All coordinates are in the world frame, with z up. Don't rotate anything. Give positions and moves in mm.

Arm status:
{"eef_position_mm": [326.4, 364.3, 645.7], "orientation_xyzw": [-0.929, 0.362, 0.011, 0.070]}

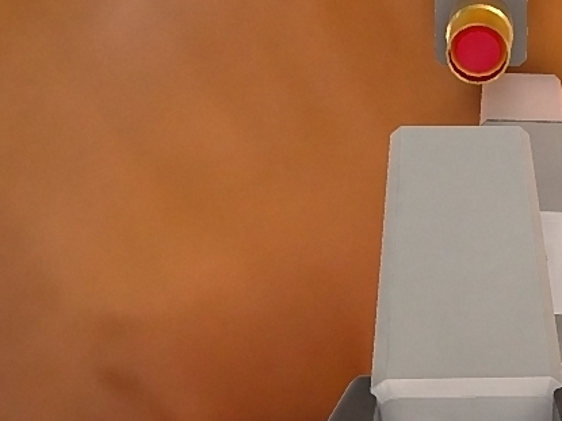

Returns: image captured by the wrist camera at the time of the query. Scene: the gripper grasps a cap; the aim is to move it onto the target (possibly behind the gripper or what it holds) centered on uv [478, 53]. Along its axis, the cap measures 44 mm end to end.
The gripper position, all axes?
[326.4, 364.3, 645.7]
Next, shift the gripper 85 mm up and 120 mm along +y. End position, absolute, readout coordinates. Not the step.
[326.4, 484.3, 730.7]
